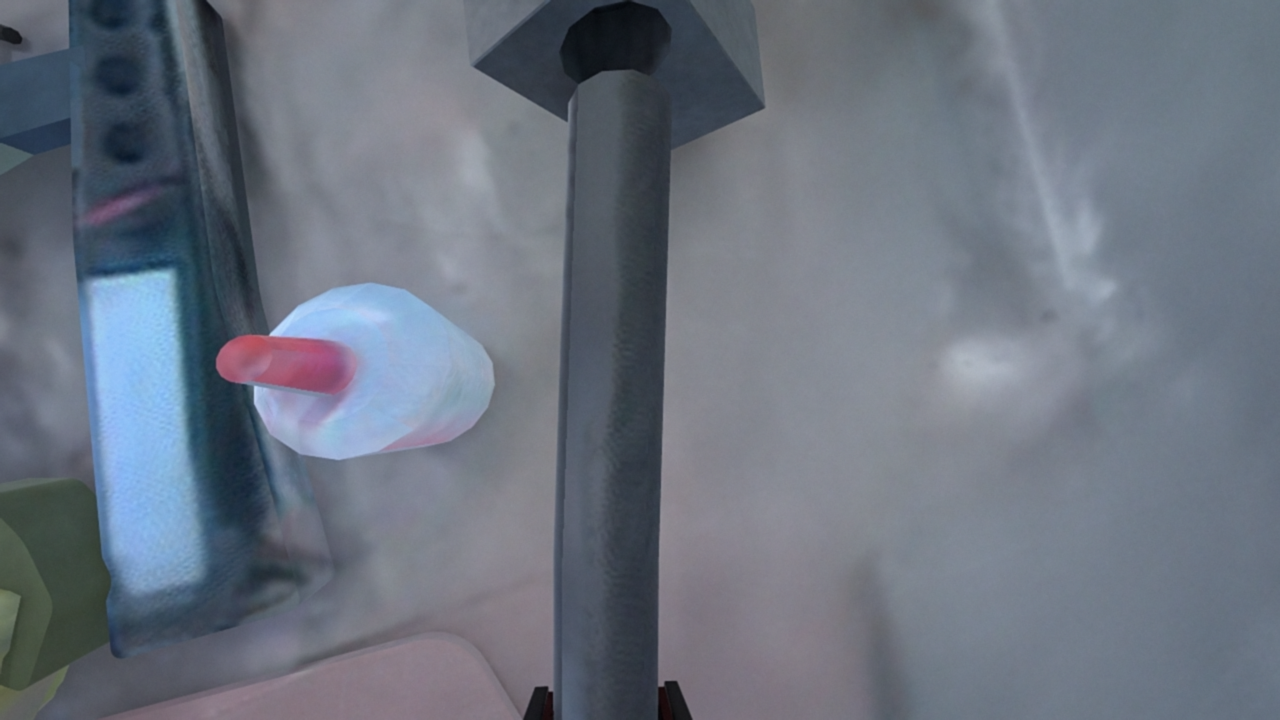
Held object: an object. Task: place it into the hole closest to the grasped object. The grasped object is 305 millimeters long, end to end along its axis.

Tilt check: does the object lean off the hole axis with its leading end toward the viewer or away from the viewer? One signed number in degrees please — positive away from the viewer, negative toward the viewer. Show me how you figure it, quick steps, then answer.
Leading end at [620, 108]
50 mm back along its center line: [617, 248]
If it were straight, that would be at [635, 250]
The difference has a component of 2.7 px toward the viewer
At about 0.82 px/mm, that's 2.7 / 0.82 = 3.3 mm
Its tail end leans asin(3.3 / 50) = 4° that way, so its leading end points away from the viewer
So: 4
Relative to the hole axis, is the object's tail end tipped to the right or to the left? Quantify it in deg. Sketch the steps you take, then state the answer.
Leading end at [620, 108]
50 mm back along its center line: [617, 248]
If it were straight, that would be at [635, 250]
The difference has a component of 17.9 px to the left
At about 2.9 px/mm, that's 17.9 / 2.9 = 6.2 mm
Its tail end leans asin(6.2 / 50) = 7° that way, so its leading end points to the right
So: left, 7 degrees
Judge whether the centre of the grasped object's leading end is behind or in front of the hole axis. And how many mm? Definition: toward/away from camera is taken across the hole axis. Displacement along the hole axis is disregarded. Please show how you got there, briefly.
Leading end at [620, 108], hole at [615, 51]
Gap along the axis ≈ 16.9 mm
Pushed straight in, it lands at [615, 61]
Its miss has a component of 9.2 px away from the viewer
Scale that way ≈ 2.16 px/mm
Offset = 9.2 / 2.16 = 4.3 mm
So: behind, 4.3 mm
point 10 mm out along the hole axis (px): [618, 80]
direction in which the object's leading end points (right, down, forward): [0.02, -1.00, 0.07]
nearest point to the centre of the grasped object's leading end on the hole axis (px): [620, 101]
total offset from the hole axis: 4.3 mm
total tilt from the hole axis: 8 degrees
